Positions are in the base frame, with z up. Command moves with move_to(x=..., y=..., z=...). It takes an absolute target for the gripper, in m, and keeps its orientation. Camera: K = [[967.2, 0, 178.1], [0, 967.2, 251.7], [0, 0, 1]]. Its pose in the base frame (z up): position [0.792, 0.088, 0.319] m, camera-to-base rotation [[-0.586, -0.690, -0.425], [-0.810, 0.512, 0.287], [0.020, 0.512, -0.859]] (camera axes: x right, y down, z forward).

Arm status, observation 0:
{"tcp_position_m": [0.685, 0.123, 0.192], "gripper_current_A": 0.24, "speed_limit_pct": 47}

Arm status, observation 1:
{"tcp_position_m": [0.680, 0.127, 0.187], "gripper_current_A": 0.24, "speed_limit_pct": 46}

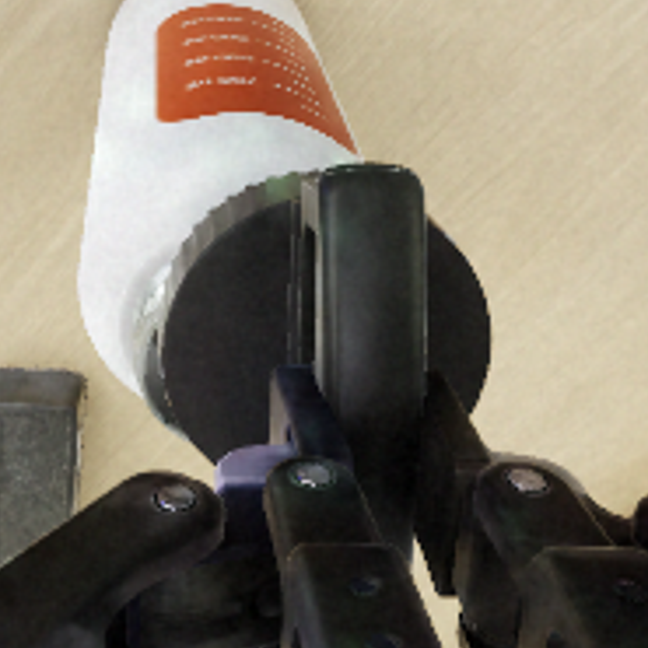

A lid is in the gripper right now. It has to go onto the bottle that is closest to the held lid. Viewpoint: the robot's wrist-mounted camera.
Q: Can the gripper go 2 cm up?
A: move_to(x=0.680, y=0.127, z=0.207)
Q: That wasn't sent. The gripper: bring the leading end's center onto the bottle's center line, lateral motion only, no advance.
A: move_to(x=0.667, y=0.150, z=0.187)
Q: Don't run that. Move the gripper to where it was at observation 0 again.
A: move_to(x=0.685, y=0.123, z=0.192)
